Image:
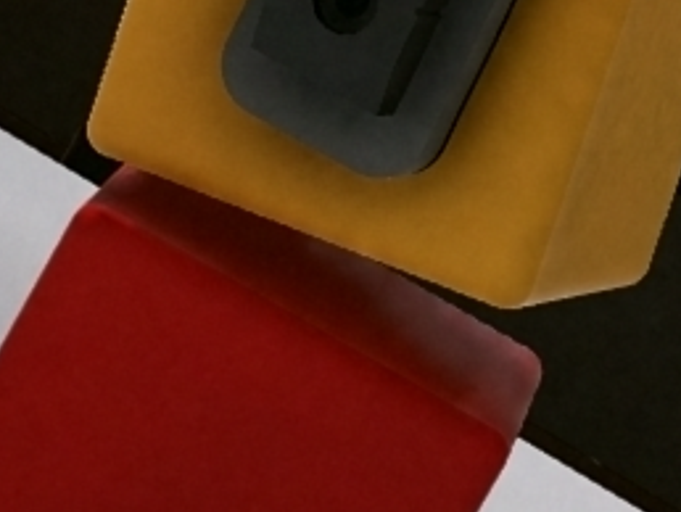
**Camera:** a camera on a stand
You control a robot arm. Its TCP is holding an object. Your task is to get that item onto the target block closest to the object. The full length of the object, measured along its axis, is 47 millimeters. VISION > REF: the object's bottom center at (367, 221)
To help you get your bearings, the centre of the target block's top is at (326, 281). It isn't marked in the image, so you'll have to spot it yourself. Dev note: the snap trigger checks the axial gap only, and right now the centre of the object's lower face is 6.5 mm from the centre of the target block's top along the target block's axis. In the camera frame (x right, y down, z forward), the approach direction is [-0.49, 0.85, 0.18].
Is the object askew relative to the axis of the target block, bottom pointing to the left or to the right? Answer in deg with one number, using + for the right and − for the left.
11
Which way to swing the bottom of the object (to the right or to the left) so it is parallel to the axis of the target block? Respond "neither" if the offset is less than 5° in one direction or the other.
Left
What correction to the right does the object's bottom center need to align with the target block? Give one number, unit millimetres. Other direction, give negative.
-0.6
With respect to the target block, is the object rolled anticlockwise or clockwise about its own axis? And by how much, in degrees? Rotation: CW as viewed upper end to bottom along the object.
Clockwise, 14°
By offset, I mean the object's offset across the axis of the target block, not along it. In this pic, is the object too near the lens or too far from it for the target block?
Too far
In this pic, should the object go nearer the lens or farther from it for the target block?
Nearer
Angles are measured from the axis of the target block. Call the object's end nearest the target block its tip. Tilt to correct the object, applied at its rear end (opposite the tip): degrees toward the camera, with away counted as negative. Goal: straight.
2°
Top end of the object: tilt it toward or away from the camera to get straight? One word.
toward
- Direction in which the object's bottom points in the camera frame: [-0.32, 0.94, 0.14]
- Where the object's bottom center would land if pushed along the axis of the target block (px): (335, 276)
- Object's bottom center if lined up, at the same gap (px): (358, 224)
